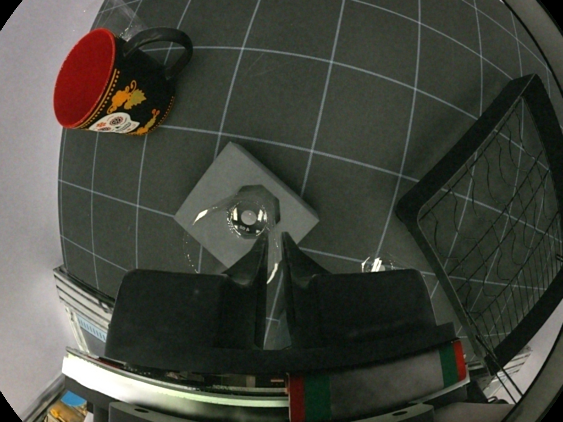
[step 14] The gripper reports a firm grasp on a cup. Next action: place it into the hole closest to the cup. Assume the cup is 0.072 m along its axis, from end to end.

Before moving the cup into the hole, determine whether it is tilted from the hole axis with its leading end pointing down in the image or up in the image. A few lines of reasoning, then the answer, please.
Leading end at (250, 215)
50 mm back along its center line: (236, 239)
If it were straight, that would be at (235, 229)
The difference has a component of 9.9 px down in the image
At about 1.36 px/mm, that's 9.9 / 1.36 = 7.3 mm
Its tail end leans asin(7.3 / 50) = 8° that way, so its leading end points up in the image
=> up
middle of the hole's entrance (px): (252, 212)
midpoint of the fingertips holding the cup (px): (274, 229)
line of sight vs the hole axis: 16°
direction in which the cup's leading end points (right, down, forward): [0.07, -0.33, 0.94]
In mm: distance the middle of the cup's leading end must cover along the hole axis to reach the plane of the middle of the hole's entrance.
Can't tell exactly from this far: roughly 0 to 11 mm. A closer look would help.
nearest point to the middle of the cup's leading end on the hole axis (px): (251, 213)
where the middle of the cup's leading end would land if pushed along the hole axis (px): (251, 213)
